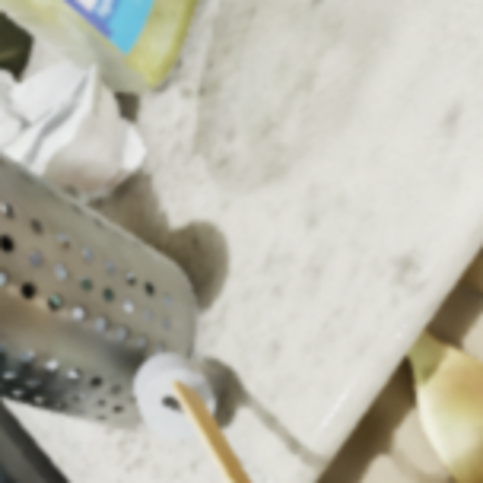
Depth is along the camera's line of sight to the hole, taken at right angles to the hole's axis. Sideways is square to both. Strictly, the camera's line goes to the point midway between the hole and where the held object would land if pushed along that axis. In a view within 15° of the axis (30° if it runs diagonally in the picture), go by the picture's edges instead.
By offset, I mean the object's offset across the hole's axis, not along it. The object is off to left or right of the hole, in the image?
Right
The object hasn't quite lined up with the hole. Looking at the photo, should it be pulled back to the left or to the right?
It should be pulled back to the left.
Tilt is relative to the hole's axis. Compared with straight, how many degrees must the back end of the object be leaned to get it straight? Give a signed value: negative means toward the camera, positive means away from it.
-10°
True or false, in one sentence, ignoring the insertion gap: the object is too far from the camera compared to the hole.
False, it is not too far from the camera.
